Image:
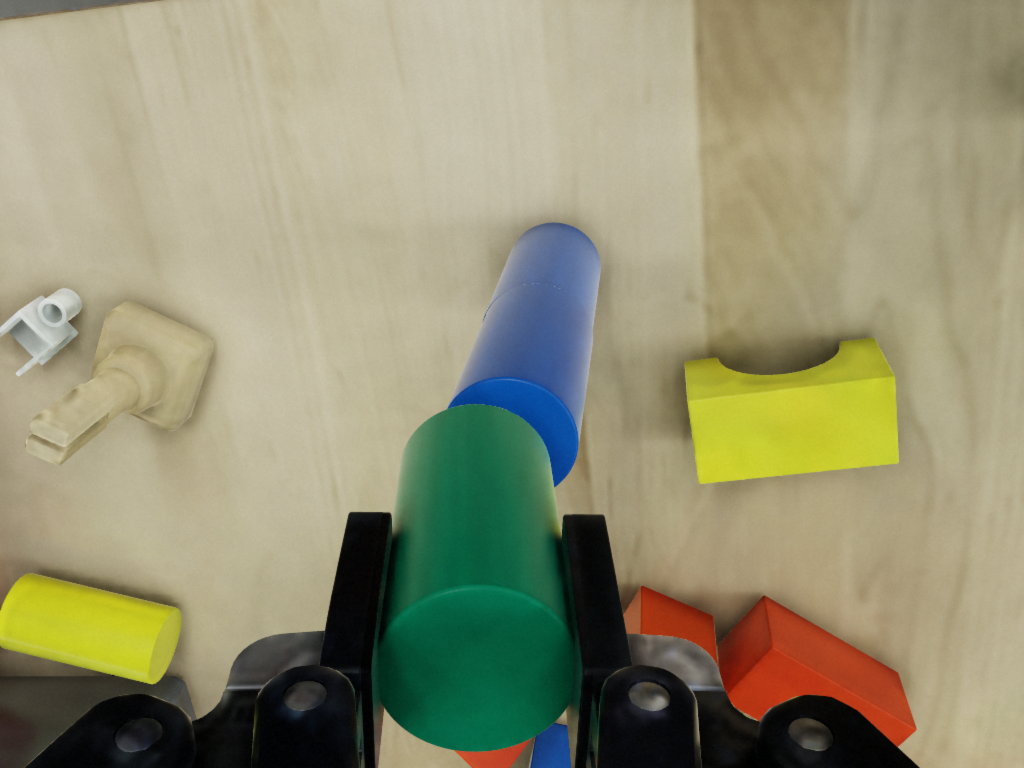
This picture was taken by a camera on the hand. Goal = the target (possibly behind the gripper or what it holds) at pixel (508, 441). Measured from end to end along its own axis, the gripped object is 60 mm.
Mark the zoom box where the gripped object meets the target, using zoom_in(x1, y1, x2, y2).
zoom_in(330, 250, 810, 730)
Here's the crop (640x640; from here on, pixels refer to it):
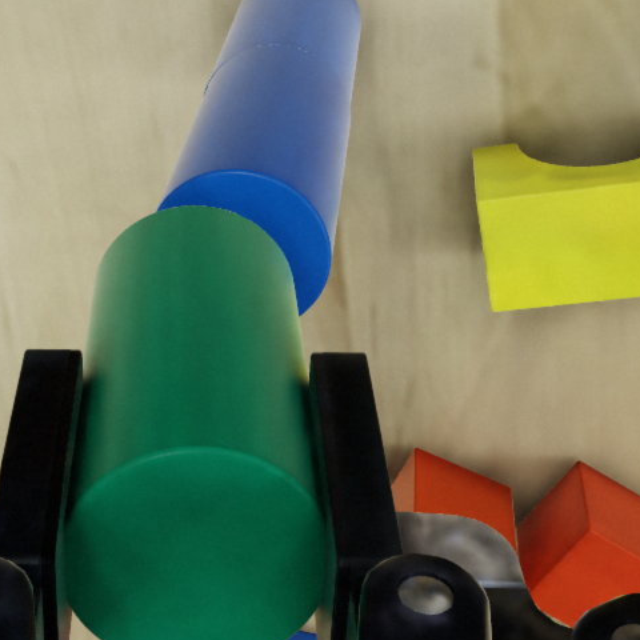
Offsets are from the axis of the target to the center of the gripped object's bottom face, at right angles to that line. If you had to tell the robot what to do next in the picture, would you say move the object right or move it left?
I'd say move it right.
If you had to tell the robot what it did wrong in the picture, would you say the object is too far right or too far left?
I'd say it's too far left.
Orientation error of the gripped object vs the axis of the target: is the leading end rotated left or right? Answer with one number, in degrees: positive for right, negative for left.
-8
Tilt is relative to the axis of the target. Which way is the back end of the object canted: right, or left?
It's canted right.
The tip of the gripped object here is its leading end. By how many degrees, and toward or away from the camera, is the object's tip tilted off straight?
4 degrees, away from the camera.
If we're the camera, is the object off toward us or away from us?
toward us
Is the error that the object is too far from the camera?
No
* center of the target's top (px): (238, 255)
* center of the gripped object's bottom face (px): (194, 294)
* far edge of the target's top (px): (215, 331)
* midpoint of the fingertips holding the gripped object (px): (195, 413)
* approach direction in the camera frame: [0.12, -0.42, 0.90]
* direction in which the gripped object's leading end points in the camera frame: [-0.04, -0.40, 0.92]
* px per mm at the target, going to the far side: 5.5
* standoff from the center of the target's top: 17.0 mm
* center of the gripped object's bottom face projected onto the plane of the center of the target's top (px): (210, 241)
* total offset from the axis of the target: 4.9 mm
